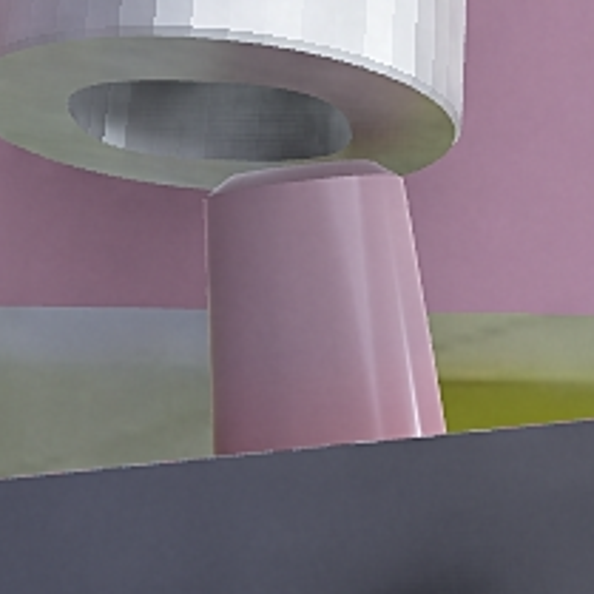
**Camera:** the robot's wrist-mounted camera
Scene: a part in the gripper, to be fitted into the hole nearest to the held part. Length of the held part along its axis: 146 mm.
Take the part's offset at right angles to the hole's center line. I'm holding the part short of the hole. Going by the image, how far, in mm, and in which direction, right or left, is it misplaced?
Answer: 7.6 mm, right
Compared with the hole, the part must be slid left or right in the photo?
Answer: Left
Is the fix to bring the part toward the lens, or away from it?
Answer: Toward the lens, 2.1 mm.
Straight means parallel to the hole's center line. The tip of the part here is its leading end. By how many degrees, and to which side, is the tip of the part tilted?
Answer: 10° to the left
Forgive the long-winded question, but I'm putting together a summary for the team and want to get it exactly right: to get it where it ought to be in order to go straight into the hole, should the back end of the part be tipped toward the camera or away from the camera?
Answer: Toward
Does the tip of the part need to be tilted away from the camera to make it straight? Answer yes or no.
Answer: yes
